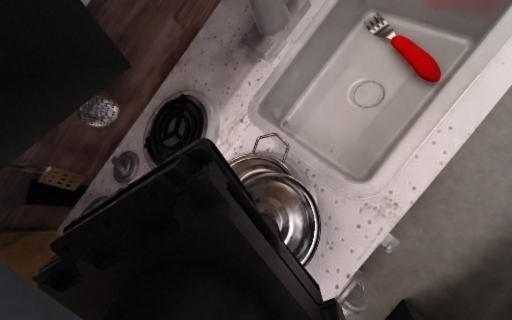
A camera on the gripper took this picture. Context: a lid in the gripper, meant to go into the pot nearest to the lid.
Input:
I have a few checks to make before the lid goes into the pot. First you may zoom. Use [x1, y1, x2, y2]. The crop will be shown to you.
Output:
[150, 20, 450, 320]
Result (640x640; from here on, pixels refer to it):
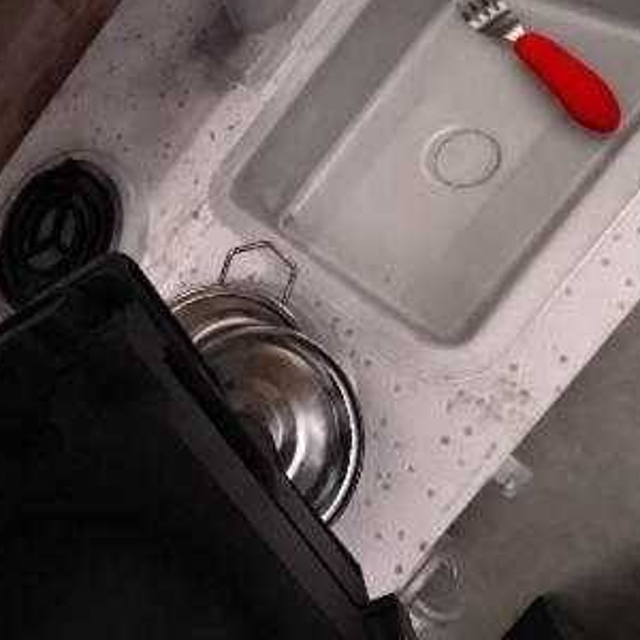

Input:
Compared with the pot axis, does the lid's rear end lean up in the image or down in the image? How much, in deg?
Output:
1 deg up

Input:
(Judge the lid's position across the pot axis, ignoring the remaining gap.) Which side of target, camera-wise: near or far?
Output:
Near.

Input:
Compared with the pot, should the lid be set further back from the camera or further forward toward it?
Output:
Further back

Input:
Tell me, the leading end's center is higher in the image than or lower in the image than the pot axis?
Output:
Lower

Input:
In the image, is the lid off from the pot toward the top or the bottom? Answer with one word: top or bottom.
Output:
bottom
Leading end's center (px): (250, 432)
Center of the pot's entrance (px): (210, 393)
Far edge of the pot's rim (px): (120, 386)
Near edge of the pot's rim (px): (318, 401)
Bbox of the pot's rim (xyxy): [120, 288, 317, 510]
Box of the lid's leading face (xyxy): [153, 323, 365, 556]
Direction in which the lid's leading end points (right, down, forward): [0.39, 0.25, 0.88]
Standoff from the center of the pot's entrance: 3.2 mm
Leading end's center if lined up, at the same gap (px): (207, 392)
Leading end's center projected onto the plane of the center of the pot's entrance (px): (252, 432)
